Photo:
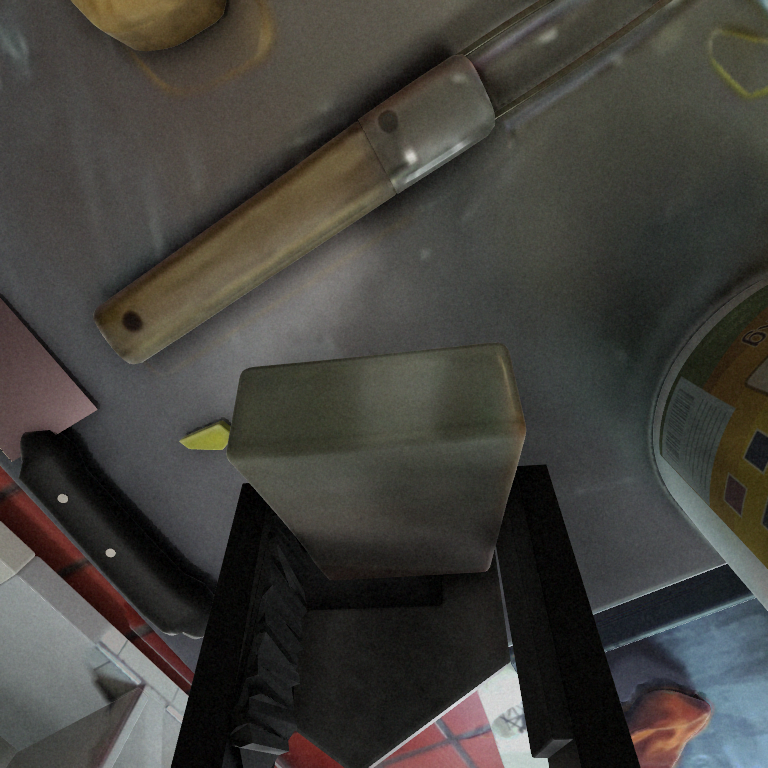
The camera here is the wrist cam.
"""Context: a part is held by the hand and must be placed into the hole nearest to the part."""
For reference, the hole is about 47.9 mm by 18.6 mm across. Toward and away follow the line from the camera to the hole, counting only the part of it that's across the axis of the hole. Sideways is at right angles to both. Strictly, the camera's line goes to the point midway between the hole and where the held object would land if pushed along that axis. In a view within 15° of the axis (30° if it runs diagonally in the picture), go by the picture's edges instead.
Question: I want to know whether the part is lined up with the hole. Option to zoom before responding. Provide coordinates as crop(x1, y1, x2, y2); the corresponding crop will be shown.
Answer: crop(150, 290, 600, 740)
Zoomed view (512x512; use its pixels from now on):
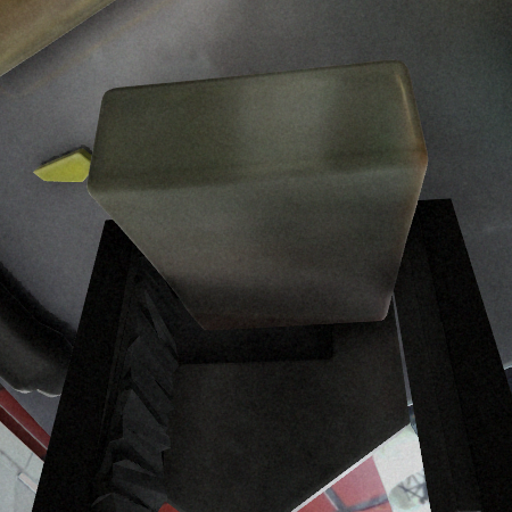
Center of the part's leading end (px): (290, 291)
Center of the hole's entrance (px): (238, 323)
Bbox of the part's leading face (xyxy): [202, 253, 384, 332]
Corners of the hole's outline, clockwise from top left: (151, 291), (328, 283), (334, 359), (143, 365)
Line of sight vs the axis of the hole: 17°
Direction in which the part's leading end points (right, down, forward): [0.11, 0.56, 0.82]
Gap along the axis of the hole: 0.9 mm
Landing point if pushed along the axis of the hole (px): (290, 292)
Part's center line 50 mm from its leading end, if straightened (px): (270, 210)
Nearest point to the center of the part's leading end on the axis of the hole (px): (237, 322)
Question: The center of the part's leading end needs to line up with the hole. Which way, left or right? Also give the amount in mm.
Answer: Left, 15.4 mm
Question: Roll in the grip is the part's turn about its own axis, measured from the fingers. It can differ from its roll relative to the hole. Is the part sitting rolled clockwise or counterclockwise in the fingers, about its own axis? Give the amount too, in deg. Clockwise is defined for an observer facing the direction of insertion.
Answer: 0°
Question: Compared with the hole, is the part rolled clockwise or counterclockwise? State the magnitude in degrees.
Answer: Counterclockwise, 1°
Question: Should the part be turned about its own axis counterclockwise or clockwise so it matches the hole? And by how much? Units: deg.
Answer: Clockwise, 1°
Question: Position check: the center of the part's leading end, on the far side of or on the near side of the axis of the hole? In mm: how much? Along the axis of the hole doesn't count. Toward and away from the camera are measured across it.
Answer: Far side, 1.5 mm
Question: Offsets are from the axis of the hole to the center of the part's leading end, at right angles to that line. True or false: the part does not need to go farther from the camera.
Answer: True
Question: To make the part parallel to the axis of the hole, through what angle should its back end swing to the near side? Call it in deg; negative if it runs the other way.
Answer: -1
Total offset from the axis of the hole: 15.5 mm
